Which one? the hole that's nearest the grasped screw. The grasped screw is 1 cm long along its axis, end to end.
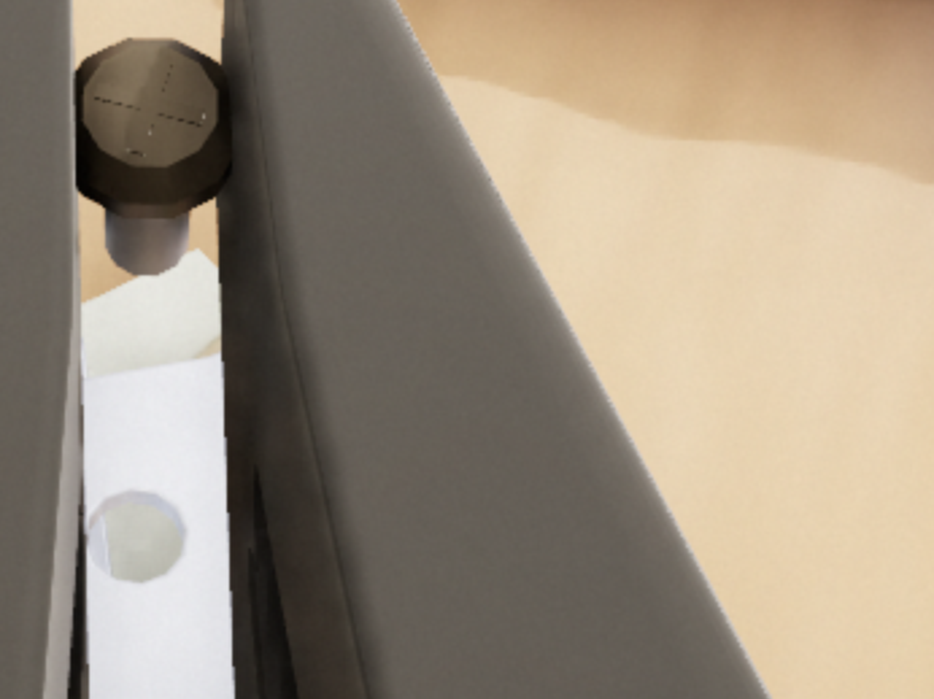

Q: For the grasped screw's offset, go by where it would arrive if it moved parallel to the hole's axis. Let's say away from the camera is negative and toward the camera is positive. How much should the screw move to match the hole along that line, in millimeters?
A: -2 mm
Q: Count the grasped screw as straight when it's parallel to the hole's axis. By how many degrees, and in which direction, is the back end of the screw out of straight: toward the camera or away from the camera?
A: 7°, toward the camera
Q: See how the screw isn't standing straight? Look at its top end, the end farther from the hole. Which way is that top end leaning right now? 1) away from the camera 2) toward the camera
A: 2
